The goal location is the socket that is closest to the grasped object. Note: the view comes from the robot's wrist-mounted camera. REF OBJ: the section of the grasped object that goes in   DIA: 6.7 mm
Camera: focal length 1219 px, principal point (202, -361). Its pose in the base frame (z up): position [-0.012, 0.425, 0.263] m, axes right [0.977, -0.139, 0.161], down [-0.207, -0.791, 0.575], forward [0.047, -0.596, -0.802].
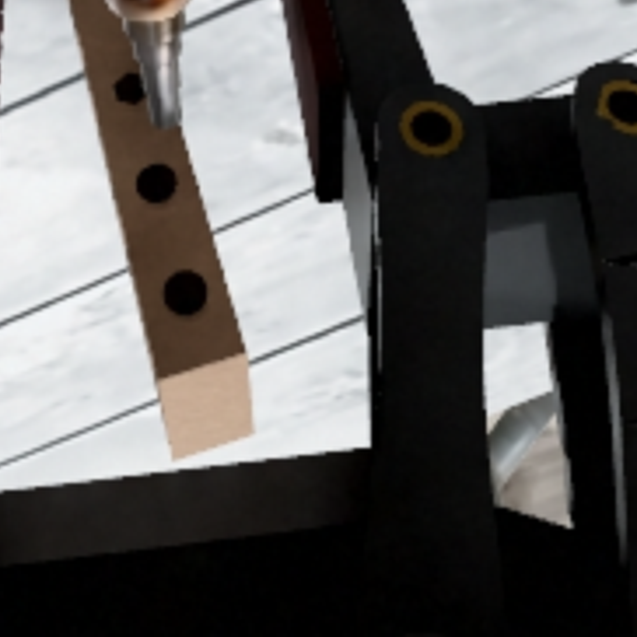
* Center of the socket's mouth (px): (156, 183)
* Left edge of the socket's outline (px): (135, 186)
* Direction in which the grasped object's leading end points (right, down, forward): [0.07, 0.86, 0.50]
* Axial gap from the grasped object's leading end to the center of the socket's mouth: 14.4 mm
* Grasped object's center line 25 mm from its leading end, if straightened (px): (154, 32)
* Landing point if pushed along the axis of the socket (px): (172, 162)
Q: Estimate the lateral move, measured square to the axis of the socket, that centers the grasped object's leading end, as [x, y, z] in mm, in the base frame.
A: [-3.4, 0.3, 3.4]
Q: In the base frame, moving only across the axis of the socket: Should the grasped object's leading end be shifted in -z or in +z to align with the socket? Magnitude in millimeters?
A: +z, 3.4 mm
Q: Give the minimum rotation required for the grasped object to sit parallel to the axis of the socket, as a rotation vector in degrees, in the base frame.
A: [6, 0, 1]
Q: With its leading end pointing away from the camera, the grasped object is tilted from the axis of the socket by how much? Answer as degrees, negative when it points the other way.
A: -6
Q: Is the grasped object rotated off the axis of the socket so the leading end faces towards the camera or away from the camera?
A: Towards
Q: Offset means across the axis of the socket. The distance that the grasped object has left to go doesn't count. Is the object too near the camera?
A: No
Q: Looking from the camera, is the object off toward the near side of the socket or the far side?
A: Far side
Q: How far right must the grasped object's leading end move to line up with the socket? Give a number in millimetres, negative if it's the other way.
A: -3.4
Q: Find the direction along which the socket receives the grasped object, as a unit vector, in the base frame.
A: [-0.08, -1.00, 0.00]
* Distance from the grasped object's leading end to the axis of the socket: 4.9 mm
